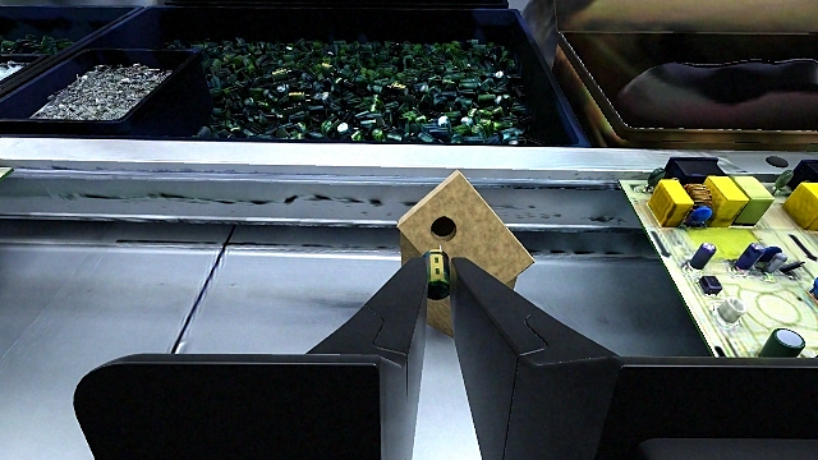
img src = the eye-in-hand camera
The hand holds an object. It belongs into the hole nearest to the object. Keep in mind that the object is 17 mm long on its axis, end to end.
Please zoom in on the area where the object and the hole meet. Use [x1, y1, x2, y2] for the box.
[330, 180, 470, 320]
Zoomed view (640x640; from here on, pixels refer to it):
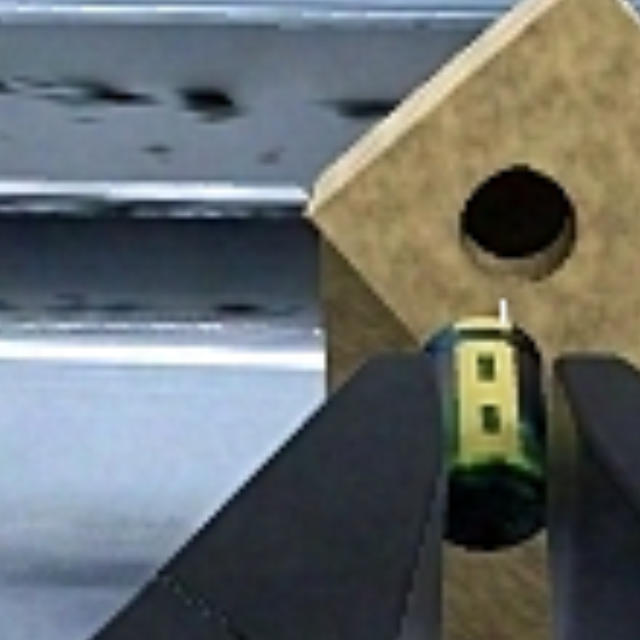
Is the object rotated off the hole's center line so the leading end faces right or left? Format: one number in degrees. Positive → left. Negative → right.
1.6
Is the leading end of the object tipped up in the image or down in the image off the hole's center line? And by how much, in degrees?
Up, 26.1°
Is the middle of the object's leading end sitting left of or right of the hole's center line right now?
Left
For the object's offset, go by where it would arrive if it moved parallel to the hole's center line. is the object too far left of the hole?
yes
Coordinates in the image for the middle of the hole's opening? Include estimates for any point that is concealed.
[518, 226]
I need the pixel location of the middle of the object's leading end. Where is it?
[477, 321]
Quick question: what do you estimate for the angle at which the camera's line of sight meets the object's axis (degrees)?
40.8°
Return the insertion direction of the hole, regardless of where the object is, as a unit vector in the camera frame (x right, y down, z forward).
[0.04, -0.20, 0.98]
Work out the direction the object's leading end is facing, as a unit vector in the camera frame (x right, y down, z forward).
[0.01, -0.61, 0.79]
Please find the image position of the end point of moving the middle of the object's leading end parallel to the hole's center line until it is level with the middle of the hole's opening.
[471, 229]
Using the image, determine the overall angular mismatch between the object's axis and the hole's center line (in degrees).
26.2°
